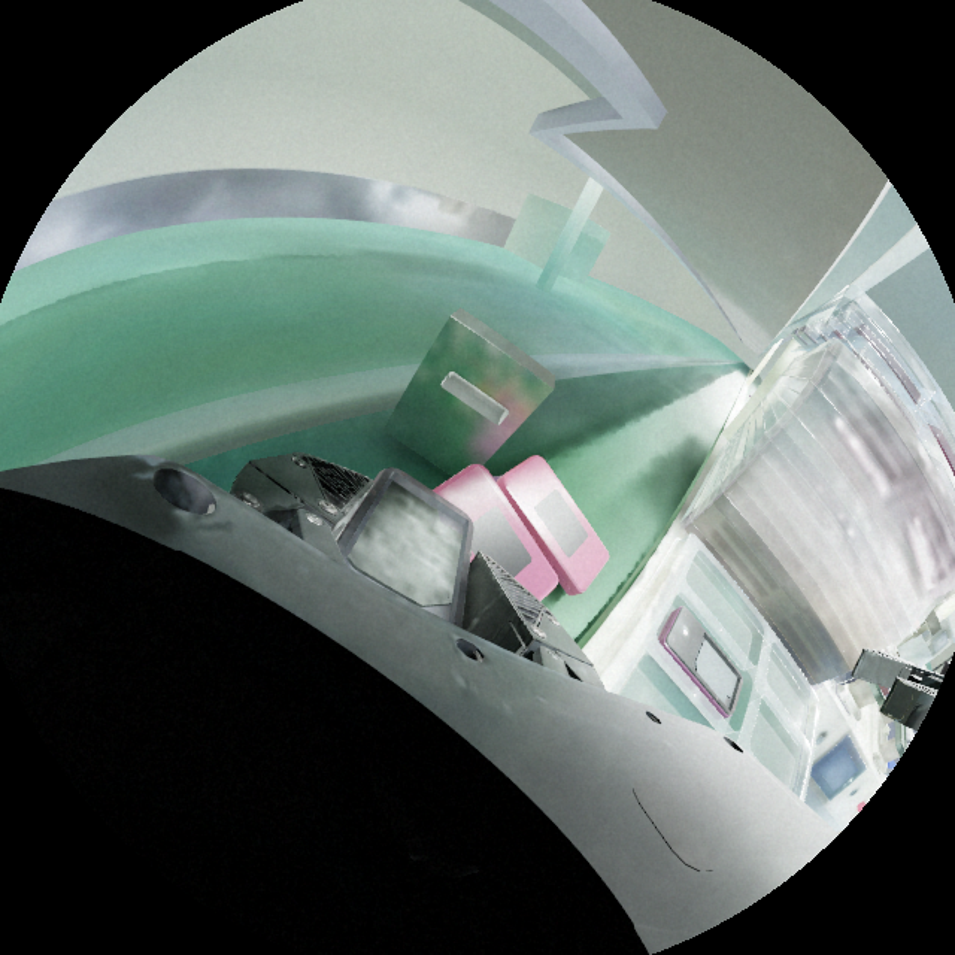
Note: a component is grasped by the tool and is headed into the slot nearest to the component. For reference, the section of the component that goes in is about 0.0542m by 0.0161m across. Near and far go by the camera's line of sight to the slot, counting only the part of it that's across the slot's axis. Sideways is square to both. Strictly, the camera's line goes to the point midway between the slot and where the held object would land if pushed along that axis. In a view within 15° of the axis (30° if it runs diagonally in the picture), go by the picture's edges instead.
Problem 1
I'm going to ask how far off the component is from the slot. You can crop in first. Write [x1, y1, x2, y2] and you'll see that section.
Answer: [200, 310, 580, 690]
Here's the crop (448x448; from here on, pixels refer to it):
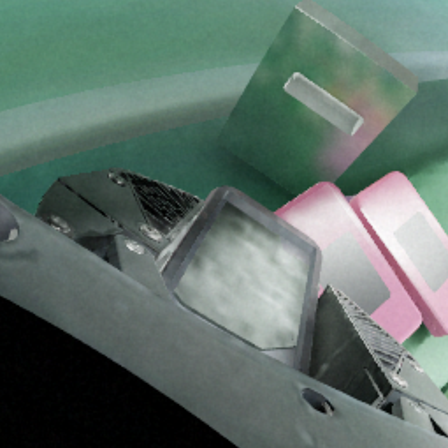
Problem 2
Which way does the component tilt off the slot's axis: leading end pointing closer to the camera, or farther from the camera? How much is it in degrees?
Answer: farther, 17 degrees
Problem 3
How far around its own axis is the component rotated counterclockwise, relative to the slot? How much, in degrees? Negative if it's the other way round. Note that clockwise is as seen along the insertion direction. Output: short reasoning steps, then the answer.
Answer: Across its leading end, its midline runs from (222, 195) to (308, 252)
Matched to the slot, that would run from (222, 196) to (308, 251)
So it's rolled about 1° clockwise
Final answer: -1
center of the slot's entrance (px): (323, 104)
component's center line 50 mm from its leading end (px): (238, 300)
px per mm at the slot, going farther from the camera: 1.3
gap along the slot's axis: 114.1 mm
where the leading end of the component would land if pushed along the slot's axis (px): (327, 103)
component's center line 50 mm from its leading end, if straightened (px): (219, 319)
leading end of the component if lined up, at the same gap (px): (260, 225)
